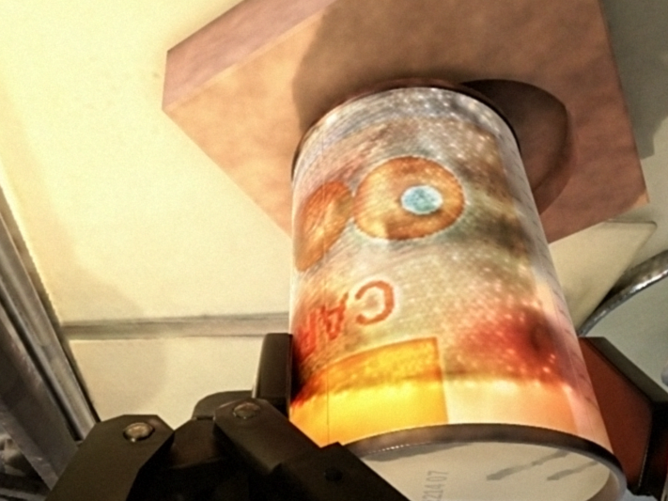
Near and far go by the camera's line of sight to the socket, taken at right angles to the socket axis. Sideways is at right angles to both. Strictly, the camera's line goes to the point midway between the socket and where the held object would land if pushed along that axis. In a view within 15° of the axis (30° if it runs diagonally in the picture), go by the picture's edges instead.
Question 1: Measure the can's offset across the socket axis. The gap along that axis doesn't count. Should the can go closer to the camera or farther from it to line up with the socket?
Farther

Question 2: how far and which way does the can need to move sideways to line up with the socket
18.3 mm right

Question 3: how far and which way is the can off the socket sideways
18.3 mm left

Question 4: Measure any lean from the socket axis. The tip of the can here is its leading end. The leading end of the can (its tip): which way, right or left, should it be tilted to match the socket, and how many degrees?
Left, 4.9°
